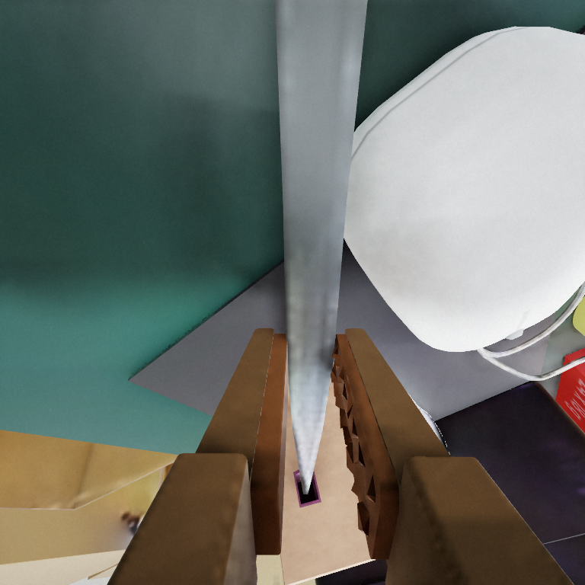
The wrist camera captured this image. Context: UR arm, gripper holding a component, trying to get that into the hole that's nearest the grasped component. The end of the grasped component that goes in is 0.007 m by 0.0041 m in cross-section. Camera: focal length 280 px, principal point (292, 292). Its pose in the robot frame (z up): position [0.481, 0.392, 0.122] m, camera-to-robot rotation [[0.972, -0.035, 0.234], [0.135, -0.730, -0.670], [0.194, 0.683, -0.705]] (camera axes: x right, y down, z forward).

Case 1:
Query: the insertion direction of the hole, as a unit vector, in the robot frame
[0.17, -0.98, 0.00]
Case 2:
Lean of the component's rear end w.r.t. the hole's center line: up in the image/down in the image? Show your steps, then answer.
Leading end at (305, 482)
50 mm back along its center line: (307, 395)
If it were straight, that would be at (304, 432)
The difference has a component of 38.1 px up in the image
At about 4.11 px/mm, that's 38.1 / 4.11 = 9.3 mm
Its rear end leans asin(9.3 / 50) = 11° that way, so its leading end points down in the image
Answer: up
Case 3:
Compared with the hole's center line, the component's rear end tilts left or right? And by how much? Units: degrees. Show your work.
Leading end at (305, 482)
50 mm back along its center line: (307, 395)
If it were straight, that would be at (304, 432)
The difference has a component of 4.9 px right
At about 4.08 px/mm, that's 4.9 / 4.08 = 1.2 mm
Its rear end leans asin(1.2 / 50) = 1° that way, so its leading end points left
Answer: right, 1°
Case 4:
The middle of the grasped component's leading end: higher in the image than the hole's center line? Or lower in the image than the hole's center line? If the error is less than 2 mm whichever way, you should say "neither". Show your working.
Leading end at (305, 482), hole at (306, 486)
Gap along the axis ≈ 1.8 mm
Pushed straight in, it lands at (305, 484)
Its miss has a component of 1.9 px up in the image
Scale that way ≈ 3.3 px/mm
Offset = 1.9 / 3.3 = 0.6 mm
Answer: neither
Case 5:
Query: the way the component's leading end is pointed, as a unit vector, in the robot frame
[0.11, -0.98, 0.18]
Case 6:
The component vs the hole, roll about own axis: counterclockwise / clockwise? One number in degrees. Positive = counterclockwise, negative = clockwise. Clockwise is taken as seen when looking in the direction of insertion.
-13
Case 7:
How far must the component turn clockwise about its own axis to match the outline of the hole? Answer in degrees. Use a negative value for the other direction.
-13
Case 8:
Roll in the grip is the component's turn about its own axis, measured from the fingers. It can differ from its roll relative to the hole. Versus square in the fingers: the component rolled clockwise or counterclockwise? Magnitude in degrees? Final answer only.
0°
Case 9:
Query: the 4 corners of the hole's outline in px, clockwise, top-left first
(295, 473), (312, 469), (318, 499), (300, 504)
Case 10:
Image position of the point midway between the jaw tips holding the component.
(309, 356)
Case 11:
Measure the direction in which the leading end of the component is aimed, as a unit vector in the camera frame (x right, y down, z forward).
[0.01, 0.83, 0.56]
